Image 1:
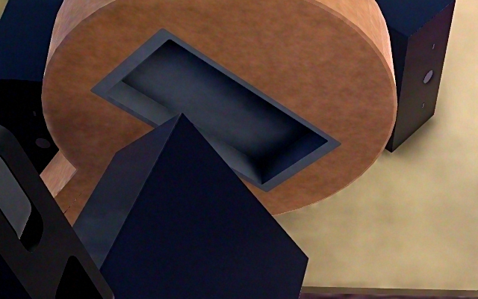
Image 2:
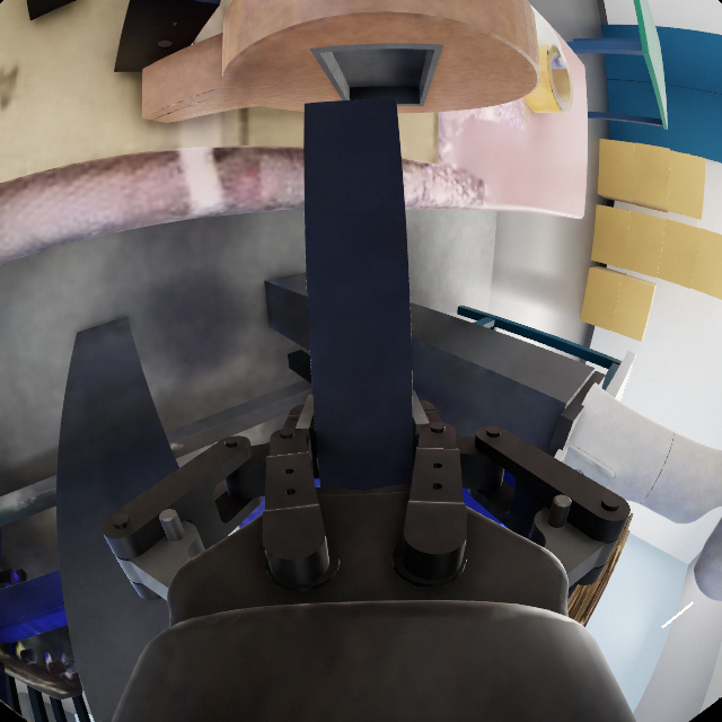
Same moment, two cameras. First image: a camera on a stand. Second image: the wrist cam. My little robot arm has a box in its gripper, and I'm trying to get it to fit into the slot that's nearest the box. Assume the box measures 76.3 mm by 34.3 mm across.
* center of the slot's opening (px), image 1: [219, 118]
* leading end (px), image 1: [213, 206]
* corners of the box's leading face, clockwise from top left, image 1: [115, 152], [182, 111], [309, 258], [241, 290]
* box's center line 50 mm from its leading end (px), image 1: [177, 295]
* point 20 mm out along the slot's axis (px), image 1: [218, 158]
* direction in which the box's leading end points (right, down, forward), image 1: [0.22, -0.55, 0.81]
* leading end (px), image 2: [351, 143]
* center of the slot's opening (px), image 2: [381, 82]
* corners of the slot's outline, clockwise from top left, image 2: [319, 53], [434, 49], [419, 104], [349, 104]
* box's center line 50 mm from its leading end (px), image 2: [355, 243]
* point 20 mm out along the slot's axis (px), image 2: [382, 123]
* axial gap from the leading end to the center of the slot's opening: 27.7 mm
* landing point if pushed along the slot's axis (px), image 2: [350, 90]
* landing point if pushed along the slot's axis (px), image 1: [215, 149]
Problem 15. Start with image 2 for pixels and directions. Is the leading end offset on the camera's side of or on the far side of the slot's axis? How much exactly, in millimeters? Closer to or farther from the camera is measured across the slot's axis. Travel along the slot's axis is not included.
far side, 12.3 mm
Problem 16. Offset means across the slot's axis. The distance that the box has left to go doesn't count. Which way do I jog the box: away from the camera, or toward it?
toward
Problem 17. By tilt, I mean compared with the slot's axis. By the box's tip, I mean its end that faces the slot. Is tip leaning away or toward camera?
away
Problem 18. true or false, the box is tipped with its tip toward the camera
false
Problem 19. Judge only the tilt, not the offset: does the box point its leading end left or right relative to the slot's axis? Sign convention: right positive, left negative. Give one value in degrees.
-1.6
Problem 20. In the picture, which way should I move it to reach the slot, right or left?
right
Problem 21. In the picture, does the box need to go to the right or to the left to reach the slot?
It needs to go to the right.
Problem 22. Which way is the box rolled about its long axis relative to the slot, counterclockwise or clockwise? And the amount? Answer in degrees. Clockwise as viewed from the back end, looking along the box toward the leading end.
clockwise, 6.7°
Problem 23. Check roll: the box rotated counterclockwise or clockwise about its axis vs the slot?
clockwise
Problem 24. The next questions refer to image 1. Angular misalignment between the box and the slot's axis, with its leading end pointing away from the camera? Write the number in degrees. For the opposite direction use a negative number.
15.2
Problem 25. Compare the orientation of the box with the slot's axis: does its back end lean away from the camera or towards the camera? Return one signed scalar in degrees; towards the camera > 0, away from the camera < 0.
15.2
